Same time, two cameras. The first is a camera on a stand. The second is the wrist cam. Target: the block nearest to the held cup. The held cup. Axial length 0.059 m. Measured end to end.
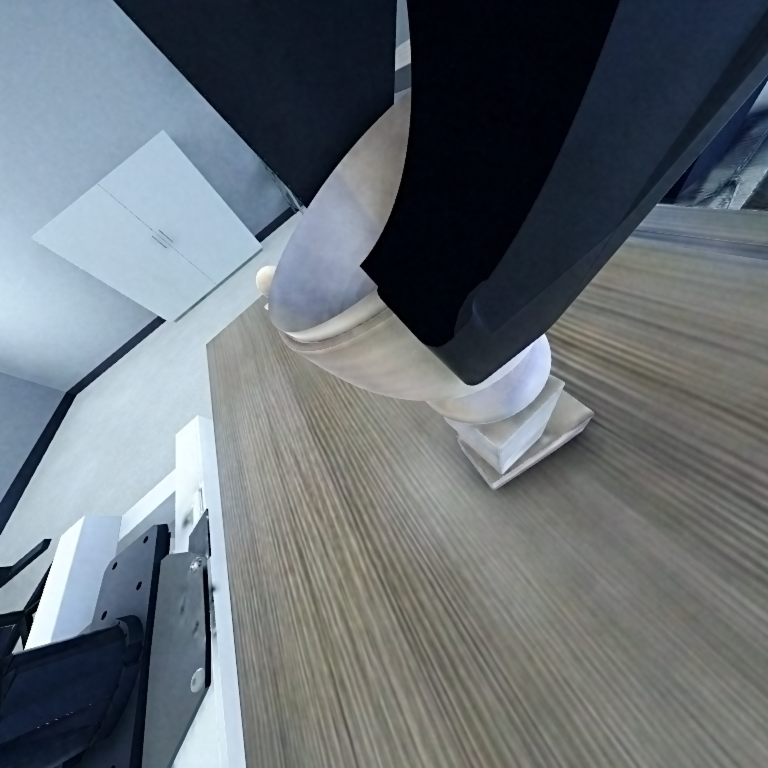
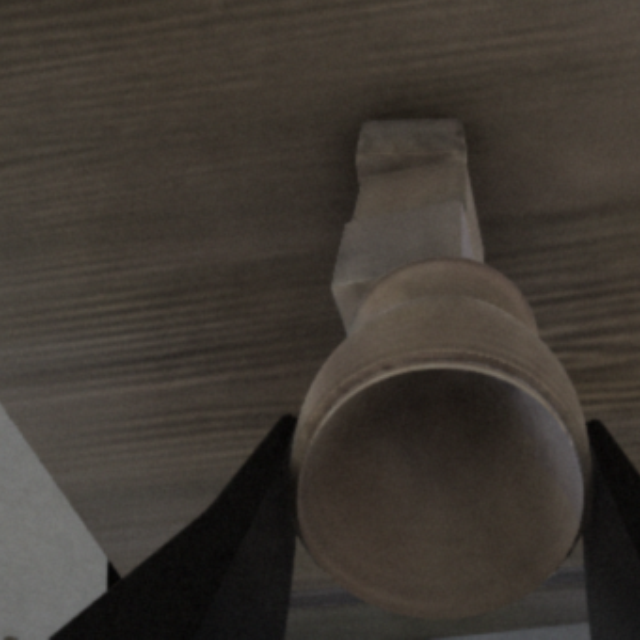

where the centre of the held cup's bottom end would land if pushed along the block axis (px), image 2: [442, 328]
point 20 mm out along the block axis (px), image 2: [405, 388]
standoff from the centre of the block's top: 6 mm
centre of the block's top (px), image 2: [410, 330]

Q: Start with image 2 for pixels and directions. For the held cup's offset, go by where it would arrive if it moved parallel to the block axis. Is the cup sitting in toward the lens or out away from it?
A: in

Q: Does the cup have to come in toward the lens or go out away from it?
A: out
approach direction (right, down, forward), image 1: [0.39, 0.48, 0.78]
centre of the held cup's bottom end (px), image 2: [442, 345]
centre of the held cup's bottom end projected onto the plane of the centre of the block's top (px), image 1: [476, 375]

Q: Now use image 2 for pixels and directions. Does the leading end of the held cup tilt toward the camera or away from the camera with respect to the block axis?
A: away
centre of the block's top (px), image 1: [491, 387]
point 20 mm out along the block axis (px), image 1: [490, 353]
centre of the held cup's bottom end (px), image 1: [475, 365]
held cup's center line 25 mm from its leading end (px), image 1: [446, 325]
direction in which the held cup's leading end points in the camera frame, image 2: [0.00, -0.35, 0.94]
